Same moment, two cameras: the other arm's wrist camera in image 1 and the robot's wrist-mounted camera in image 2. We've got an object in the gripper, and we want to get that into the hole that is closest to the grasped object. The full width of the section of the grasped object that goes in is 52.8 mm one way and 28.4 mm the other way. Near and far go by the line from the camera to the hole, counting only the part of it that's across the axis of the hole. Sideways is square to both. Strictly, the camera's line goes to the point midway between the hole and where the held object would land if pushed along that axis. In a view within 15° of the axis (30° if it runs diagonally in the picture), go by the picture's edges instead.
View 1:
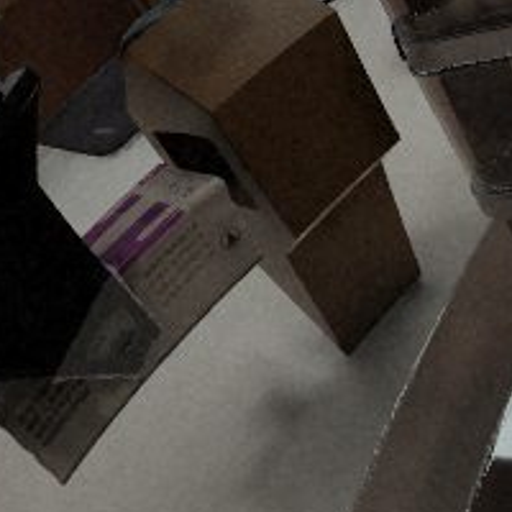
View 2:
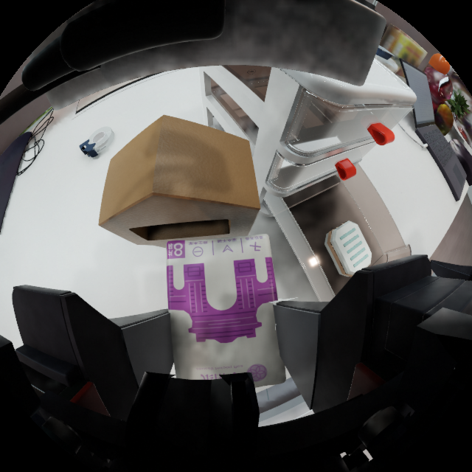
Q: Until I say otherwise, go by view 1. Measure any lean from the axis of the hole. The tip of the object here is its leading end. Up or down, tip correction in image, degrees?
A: Up 5°

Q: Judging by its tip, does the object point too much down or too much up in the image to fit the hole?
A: down

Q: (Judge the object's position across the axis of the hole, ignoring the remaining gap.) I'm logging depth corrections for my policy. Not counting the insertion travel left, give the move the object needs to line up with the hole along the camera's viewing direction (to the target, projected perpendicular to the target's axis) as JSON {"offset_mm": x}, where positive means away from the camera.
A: {"offset_mm": 17}

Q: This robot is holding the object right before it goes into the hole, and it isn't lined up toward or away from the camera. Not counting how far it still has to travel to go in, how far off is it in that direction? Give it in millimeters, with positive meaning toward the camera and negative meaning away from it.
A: +17 mm

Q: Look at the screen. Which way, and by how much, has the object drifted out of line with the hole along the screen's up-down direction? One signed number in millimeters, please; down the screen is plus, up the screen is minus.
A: +10 mm

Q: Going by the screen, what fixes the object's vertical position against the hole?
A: Bring it higher

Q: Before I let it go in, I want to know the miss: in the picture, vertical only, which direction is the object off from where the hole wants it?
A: Down

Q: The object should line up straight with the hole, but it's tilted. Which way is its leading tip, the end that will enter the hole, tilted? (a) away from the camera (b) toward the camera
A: a
